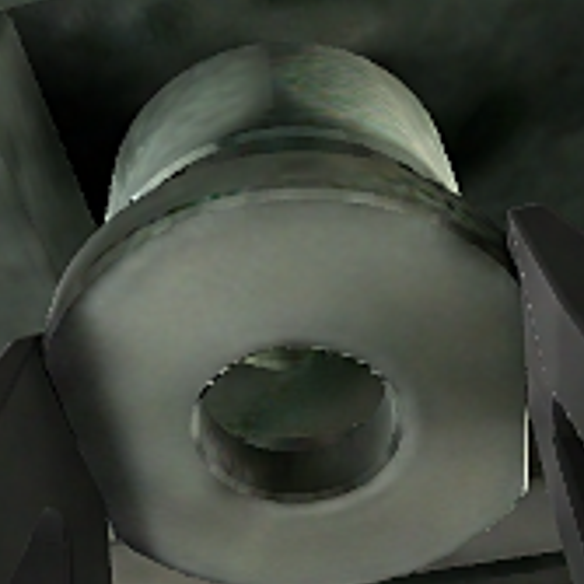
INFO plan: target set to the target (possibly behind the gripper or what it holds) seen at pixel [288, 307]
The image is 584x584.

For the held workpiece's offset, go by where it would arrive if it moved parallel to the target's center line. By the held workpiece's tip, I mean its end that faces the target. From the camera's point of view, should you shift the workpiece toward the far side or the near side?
The far side
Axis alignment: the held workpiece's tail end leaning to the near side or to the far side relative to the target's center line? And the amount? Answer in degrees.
3° to the near side
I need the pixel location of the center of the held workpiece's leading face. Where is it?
(292, 379)
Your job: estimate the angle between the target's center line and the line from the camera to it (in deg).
38
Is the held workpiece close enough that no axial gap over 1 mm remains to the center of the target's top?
No
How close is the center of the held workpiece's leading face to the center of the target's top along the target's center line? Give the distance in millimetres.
13.5 mm
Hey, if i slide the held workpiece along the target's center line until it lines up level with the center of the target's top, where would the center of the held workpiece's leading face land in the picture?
(285, 292)
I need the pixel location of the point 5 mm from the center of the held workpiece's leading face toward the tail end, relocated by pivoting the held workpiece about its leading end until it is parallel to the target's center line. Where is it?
(295, 416)
